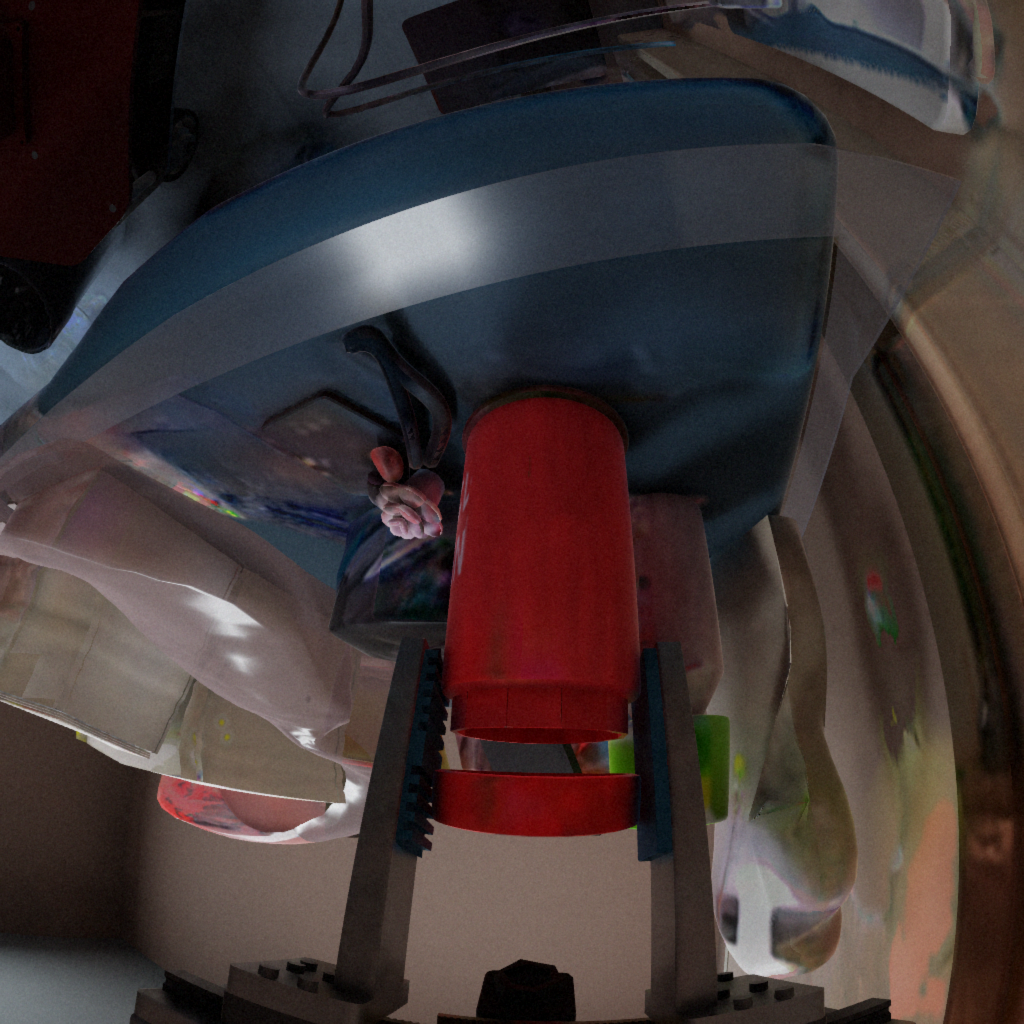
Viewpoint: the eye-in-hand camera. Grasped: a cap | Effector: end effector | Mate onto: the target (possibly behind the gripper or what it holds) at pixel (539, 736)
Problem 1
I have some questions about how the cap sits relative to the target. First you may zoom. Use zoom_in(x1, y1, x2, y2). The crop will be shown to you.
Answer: zoom_in(420, 650, 760, 990)
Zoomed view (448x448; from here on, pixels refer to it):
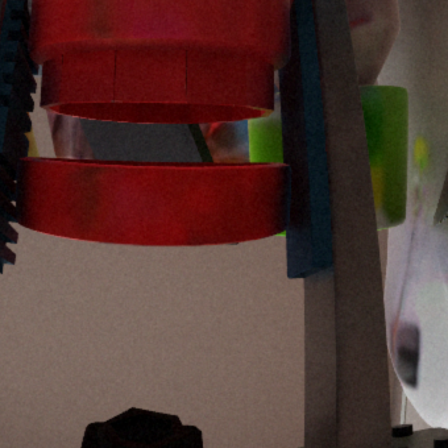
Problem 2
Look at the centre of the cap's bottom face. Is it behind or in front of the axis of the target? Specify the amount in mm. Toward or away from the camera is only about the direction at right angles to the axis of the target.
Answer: Unclear from this view: probably between 7.0 mm in front and 4.0 mm behind. A closer look or another angle would help.
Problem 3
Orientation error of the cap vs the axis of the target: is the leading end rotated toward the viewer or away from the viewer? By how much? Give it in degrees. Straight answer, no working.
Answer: toward, 2 deg
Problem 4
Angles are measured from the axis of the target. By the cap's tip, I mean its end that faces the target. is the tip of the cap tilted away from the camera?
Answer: no
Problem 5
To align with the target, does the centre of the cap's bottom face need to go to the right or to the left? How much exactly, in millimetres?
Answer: right, 0.3 mm
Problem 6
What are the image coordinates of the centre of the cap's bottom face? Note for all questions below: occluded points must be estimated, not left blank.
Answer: [154, 163]
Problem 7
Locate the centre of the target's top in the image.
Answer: [157, 114]
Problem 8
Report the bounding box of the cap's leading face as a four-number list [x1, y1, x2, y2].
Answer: [18, 156, 291, 167]
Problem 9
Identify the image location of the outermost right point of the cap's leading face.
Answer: [289, 162]
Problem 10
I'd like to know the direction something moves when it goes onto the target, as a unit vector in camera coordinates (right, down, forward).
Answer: [0.04, -0.86, 0.52]
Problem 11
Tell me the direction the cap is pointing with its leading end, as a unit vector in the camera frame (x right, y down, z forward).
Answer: [0.04, -0.88, 0.48]
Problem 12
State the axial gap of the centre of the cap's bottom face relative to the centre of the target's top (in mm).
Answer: 9.0 mm
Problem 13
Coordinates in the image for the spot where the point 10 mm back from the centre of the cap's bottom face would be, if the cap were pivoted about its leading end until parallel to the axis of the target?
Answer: [152, 218]
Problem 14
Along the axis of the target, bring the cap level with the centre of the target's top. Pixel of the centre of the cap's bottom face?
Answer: [156, 114]
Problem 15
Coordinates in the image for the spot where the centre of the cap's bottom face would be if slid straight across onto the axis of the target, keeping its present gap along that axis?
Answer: [156, 163]
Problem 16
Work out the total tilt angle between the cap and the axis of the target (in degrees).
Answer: 2 deg
